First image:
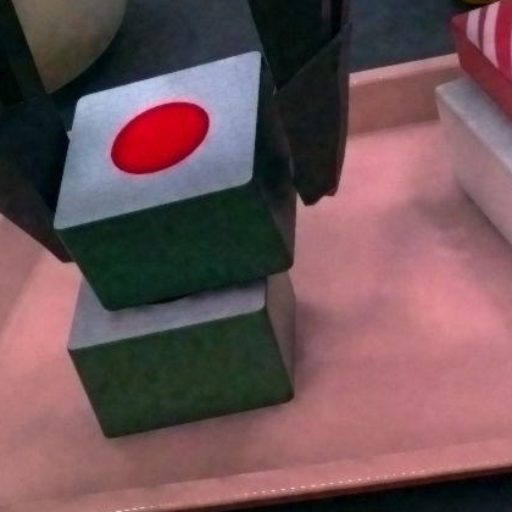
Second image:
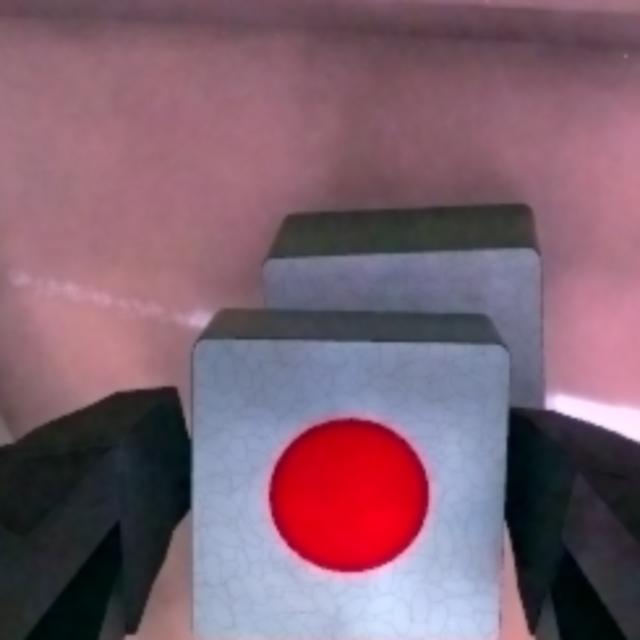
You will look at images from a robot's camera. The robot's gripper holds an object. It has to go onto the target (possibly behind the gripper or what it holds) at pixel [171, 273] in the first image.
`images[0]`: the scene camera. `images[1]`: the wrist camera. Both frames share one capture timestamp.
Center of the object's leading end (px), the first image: (205, 223)
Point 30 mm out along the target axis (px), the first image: (118, 129)
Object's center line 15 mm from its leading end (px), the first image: (173, 163)
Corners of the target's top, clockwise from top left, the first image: (86, 243), (270, 203), (265, 308), (62, 350)
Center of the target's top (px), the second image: (407, 383)
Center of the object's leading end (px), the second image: (351, 447)
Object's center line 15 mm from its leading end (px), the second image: (349, 480)
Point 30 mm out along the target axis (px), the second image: (396, 493)
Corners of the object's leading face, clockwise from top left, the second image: (212, 306), (493, 312), (483, 581), (211, 579)
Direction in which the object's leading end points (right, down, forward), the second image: [-0.05, -0.15, 0.99]
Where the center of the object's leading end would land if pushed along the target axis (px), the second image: (354, 430)
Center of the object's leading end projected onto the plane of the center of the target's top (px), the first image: (213, 246)

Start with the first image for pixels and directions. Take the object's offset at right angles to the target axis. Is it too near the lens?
No

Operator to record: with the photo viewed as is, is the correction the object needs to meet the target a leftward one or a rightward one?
Leftward

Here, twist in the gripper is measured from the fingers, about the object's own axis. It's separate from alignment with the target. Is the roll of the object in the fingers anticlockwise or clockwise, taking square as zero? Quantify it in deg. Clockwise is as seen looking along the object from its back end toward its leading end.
0.5° anticlockwise

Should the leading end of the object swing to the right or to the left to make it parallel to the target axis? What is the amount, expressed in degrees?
7.4° left

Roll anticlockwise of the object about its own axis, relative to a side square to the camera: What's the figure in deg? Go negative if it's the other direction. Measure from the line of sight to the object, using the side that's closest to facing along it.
-21.9

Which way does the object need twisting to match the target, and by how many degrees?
Counterclockwise, 4.8°

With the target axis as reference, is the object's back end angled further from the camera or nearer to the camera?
Nearer
